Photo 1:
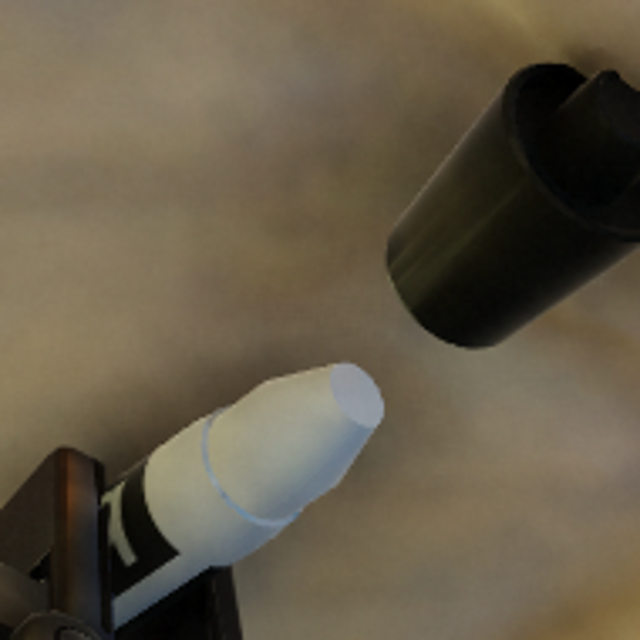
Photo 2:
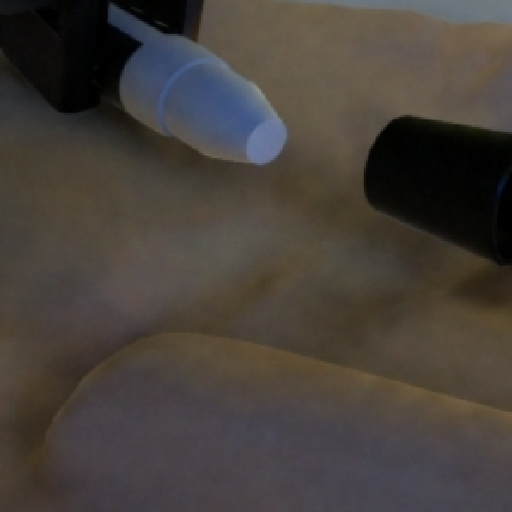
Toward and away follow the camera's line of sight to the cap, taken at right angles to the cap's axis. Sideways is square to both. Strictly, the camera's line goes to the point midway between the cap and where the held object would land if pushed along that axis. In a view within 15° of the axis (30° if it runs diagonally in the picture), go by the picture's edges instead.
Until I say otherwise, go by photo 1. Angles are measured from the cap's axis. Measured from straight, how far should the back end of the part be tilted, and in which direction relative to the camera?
10°, away from the camera

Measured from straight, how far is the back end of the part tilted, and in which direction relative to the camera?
10°, toward the camera

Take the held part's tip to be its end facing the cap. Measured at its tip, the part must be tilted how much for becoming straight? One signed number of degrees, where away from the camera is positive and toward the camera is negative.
-10°

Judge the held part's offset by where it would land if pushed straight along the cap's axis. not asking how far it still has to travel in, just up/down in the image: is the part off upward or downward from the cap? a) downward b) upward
a

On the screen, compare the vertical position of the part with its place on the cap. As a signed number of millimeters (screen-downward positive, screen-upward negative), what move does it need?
-2 mm

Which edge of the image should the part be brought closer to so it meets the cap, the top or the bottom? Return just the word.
top

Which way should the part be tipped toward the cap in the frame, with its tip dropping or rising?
rising

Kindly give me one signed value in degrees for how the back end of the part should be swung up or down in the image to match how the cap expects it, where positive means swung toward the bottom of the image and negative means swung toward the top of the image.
+6°

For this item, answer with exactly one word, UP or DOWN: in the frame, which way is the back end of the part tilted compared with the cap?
UP

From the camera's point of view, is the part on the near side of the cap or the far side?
The far side.

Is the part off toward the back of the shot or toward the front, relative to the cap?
Toward the back
